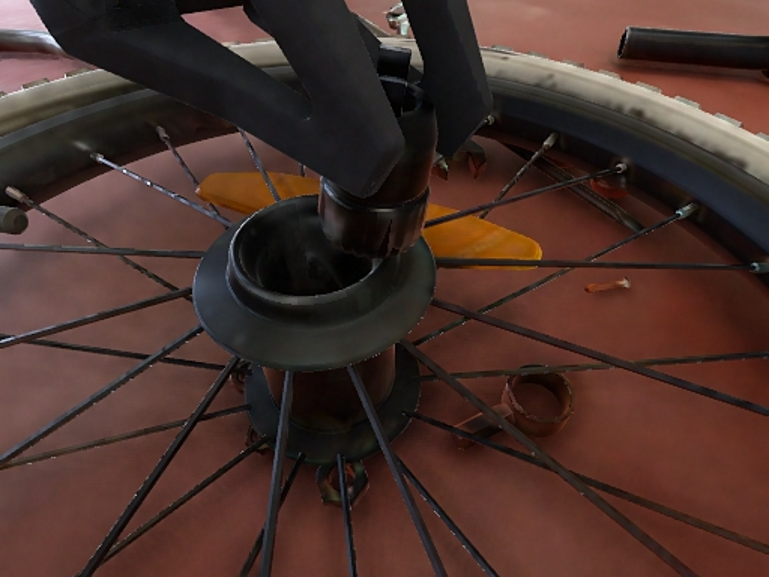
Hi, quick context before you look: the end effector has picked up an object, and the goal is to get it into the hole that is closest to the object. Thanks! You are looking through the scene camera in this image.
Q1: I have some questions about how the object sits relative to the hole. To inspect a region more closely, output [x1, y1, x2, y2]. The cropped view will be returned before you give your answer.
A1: [120, 0, 570, 450]
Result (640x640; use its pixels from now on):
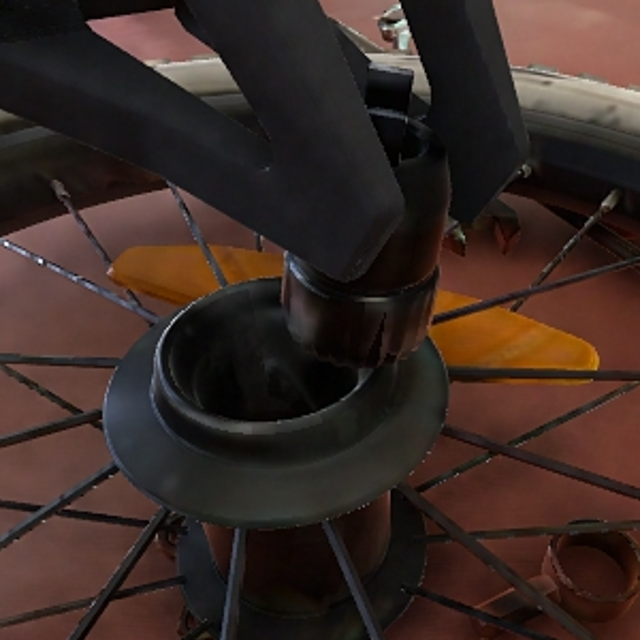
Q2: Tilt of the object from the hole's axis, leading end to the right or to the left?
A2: left
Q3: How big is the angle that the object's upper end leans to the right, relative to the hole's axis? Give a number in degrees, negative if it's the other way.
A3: 7
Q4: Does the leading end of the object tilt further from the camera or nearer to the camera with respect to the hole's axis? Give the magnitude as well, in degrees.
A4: 1° further
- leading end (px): x=354, y=325
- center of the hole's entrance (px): x=273, y=342
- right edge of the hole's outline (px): x=376, y=333
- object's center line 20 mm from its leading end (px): x=370, y=214
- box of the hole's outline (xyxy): [166, 280, 377, 420]
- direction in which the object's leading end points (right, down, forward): [-0.13, 0.67, 0.73]
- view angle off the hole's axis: 49°
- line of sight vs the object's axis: 50°
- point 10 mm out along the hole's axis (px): x=265, y=292
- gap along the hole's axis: 2.9 mm
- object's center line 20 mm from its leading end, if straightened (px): x=351, y=213
